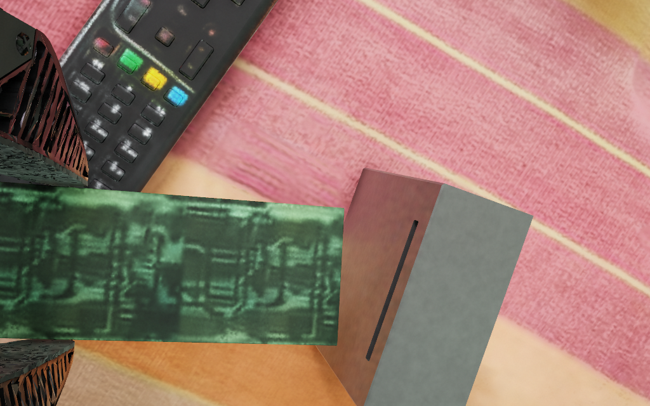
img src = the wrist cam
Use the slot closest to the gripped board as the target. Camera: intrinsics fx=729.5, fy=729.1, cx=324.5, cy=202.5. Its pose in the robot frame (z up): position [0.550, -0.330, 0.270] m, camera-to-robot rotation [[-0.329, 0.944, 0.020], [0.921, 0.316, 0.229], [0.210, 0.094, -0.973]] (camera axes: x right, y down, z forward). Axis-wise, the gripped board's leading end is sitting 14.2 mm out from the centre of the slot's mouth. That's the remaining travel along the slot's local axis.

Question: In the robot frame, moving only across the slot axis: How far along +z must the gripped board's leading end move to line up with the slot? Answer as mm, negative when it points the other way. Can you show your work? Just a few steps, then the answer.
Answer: Move toward the bottom of the picture ≈ -0.7 mm, along [0.99, 0.00, 0.11]
Move to the far side ≈ -6.4 mm, along [0.11, 0.00, -0.99]
z: -0.7 × 0.11 + -6.4 × -0.99 = 6.3 mm
Answer: +6.3
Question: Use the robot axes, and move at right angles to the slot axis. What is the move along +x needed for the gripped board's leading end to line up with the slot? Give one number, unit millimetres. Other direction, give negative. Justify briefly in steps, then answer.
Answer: Move toward the bottom of the picture ≈ -0.7 mm, along [0.99, 0.00, 0.11]
Move to the far side ≈ -6.4 mm, along [0.11, 0.00, -0.99]
x: -0.7 × 0.99 + -6.4 × 0.11 = -1.4 mm
Answer: -1.4
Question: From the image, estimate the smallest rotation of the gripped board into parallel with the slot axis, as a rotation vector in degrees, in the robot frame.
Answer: [3, 0, -14]
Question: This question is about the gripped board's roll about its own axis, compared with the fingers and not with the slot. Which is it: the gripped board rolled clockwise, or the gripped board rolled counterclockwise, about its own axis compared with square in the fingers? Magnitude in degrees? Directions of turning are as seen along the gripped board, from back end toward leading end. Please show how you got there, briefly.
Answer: Across its leading end, its midline runs from [337, 345] to [344, 208]
Square in the fingers, that would run from [337, 345] to [343, 208]
So it's rolled about 0°
Answer: 0°
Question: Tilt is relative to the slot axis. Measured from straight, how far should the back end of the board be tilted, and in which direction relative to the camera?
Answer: 2°, away from the camera
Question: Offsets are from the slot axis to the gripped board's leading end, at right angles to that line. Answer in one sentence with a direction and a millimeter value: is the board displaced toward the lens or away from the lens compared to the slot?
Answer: It is displaced 6.4 mm away from the lens.
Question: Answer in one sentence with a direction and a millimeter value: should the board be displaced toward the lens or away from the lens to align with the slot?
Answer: It should be displaced 6.4 mm toward the lens.
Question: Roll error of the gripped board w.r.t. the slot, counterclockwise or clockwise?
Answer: counterclockwise
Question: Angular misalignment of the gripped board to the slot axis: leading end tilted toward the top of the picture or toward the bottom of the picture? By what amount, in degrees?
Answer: up, 14°
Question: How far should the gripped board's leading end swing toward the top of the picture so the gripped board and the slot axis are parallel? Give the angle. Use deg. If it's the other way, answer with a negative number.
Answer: -14
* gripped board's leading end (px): [340, 276]
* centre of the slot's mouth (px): [391, 290]
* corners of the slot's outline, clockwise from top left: [414, 219], [418, 221], [368, 361], [365, 357]
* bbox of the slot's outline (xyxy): [365, 219, 418, 361]
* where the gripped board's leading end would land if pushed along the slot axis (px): [383, 290]
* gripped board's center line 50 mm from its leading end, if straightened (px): [176, 223]
